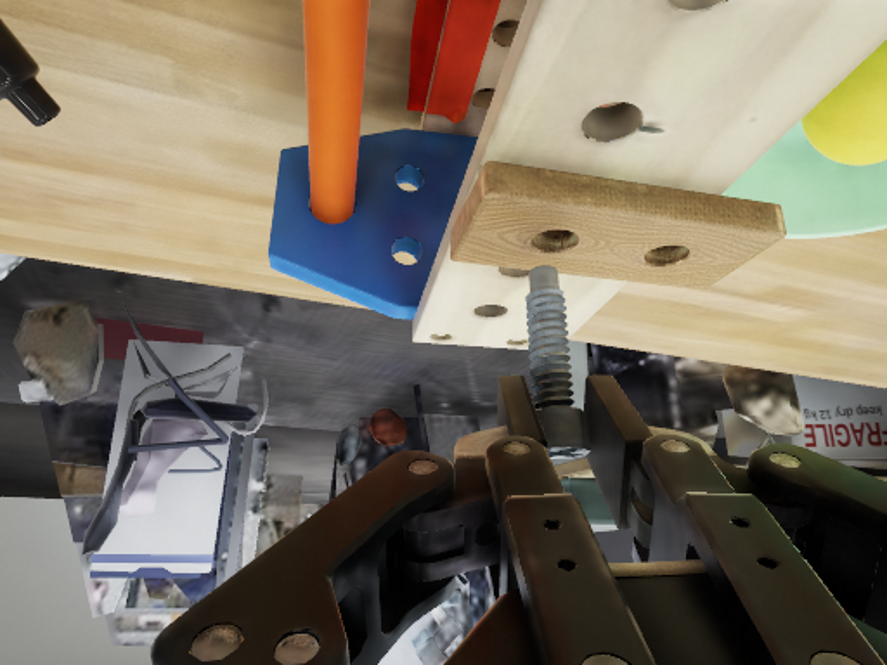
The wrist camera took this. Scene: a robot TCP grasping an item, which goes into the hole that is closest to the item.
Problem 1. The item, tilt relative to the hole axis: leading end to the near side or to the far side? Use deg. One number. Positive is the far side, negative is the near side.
0
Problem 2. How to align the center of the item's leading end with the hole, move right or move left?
right
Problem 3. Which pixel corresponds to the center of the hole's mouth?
(554, 241)
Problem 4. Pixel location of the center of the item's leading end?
(543, 271)
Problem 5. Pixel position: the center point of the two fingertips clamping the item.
(553, 411)
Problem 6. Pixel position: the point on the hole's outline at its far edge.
(555, 252)
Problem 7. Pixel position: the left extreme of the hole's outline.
(531, 243)
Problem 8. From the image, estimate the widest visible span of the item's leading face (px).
30
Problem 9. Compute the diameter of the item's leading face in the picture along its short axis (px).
13
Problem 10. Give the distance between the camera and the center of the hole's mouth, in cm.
19.0 cm
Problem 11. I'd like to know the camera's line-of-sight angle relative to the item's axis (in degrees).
64
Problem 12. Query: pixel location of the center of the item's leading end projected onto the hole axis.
(556, 269)
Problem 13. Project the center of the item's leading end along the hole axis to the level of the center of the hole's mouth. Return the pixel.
(541, 243)
